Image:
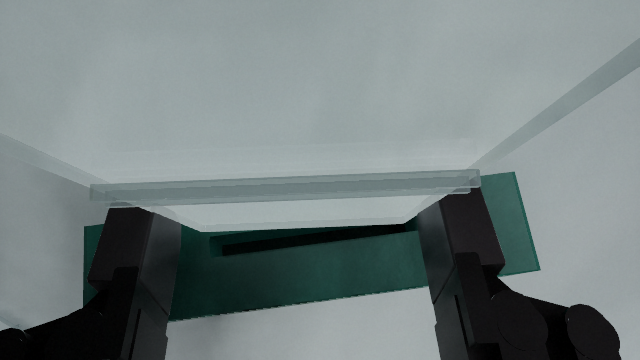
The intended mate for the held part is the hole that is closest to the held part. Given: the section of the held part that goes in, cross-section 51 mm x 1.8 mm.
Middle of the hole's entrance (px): (314, 233)
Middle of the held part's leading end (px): (302, 224)
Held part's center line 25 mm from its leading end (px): (297, 209)
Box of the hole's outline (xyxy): [208, 209, 419, 257]
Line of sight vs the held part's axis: 7°
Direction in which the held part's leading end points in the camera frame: [0.00, 0.22, 0.98]
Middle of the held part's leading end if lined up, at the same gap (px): (314, 230)
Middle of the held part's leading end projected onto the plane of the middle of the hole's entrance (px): (303, 227)
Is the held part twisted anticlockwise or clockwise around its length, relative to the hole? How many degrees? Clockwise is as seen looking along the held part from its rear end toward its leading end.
Clockwise, 5°
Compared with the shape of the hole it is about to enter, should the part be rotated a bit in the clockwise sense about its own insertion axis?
No
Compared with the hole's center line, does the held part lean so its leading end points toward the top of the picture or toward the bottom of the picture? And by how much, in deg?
Up, 4°
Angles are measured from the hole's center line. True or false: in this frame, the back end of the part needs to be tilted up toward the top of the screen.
True
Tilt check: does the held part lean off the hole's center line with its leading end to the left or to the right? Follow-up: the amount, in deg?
0°
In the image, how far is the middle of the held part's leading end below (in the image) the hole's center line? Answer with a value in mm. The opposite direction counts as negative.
-1.5
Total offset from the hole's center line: 3.3 mm
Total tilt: 4°
